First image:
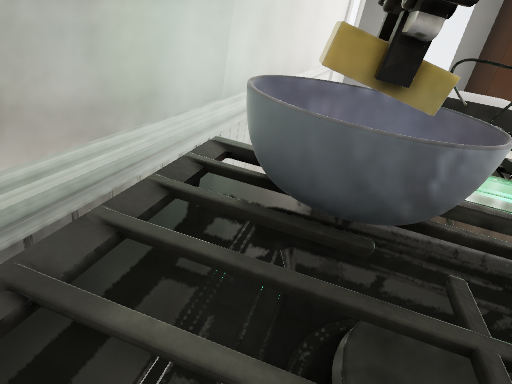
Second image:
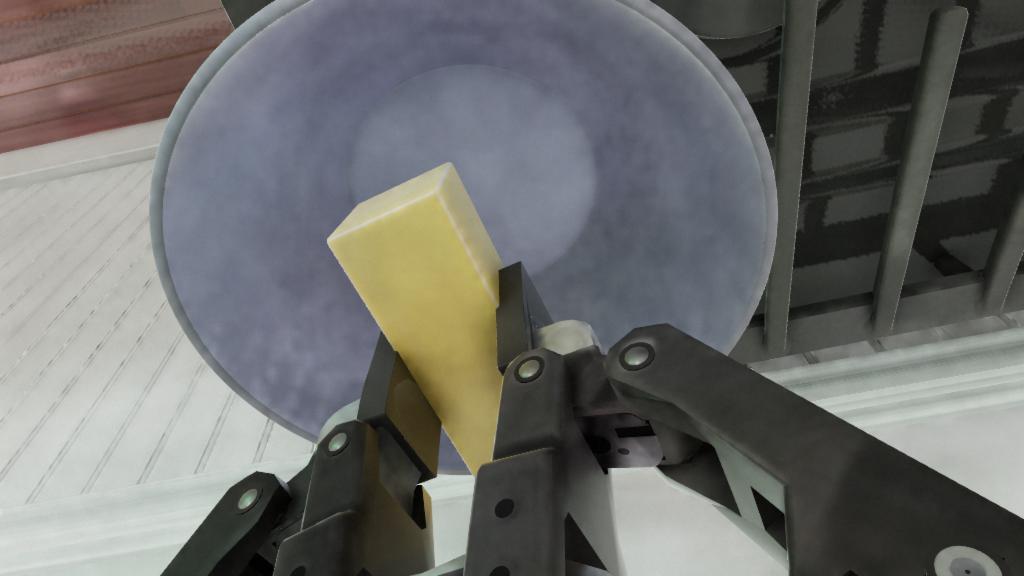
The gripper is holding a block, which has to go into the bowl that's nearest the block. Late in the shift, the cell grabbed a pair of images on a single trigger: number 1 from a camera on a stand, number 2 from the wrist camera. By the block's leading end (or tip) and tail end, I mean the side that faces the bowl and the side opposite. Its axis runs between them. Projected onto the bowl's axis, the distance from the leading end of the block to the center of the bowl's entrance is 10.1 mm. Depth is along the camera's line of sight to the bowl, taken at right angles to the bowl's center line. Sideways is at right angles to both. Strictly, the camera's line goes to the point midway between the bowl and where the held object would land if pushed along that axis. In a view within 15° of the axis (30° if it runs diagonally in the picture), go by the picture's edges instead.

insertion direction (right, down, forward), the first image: [-0.16, 0.88, 0.45]
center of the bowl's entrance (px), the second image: (476, 292)
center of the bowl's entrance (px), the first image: (369, 103)
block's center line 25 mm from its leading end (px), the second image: (469, 365)
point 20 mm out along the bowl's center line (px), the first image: (379, 72)
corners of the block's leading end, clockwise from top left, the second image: (356, 204), (451, 159), (577, 411), (496, 442)
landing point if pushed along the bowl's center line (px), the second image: (476, 293)
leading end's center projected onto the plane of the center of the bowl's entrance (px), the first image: (369, 102)

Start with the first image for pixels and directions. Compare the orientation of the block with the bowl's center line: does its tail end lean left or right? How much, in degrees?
right, 13°
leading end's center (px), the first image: (373, 87)
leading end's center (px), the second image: (476, 316)
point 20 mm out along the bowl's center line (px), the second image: (477, 340)
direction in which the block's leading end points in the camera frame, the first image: [-0.38, 0.80, 0.47]
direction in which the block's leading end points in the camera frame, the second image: [0.00, -0.41, 0.91]
